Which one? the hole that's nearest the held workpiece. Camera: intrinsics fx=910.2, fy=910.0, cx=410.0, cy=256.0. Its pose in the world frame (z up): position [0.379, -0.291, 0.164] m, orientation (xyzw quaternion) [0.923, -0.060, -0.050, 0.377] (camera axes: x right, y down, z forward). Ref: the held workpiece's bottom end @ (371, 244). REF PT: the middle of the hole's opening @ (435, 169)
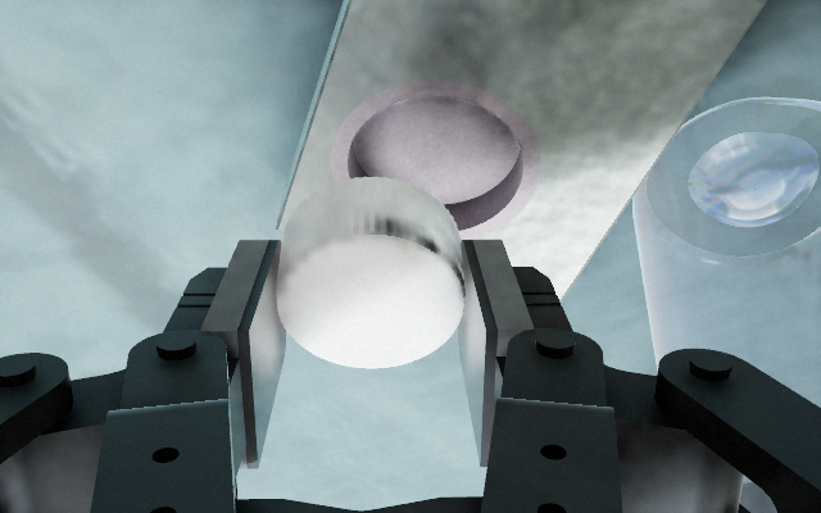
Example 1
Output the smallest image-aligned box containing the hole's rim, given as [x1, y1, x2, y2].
[347, 96, 523, 232]
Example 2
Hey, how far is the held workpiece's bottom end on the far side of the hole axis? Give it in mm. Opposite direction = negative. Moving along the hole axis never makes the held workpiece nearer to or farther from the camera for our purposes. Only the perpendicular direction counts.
-6.0
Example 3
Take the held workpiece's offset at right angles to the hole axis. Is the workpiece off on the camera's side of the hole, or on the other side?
the camera's side
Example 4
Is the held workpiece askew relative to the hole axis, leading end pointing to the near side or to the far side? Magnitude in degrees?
Far side, 4°
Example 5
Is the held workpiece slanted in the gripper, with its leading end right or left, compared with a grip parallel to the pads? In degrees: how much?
0°
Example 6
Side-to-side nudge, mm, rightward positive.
10.9 mm
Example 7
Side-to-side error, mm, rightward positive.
-10.9 mm
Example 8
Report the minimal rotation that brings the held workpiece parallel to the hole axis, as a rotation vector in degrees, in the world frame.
[3, -4, 0]
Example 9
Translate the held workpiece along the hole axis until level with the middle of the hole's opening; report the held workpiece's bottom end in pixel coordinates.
(383, 141)
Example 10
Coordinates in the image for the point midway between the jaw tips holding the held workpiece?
(371, 305)
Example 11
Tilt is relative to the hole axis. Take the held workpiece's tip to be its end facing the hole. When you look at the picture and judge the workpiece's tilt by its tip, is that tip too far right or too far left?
The tip is too far left.
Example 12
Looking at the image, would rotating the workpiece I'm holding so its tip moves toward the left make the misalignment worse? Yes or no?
Yes
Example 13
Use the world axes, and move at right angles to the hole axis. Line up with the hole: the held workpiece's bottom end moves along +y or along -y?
-y
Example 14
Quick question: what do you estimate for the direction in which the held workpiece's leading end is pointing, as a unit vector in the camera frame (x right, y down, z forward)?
[-0.02, -0.66, 0.75]
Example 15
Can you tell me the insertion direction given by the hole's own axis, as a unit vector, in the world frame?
[0.00, 0.00, -1.00]
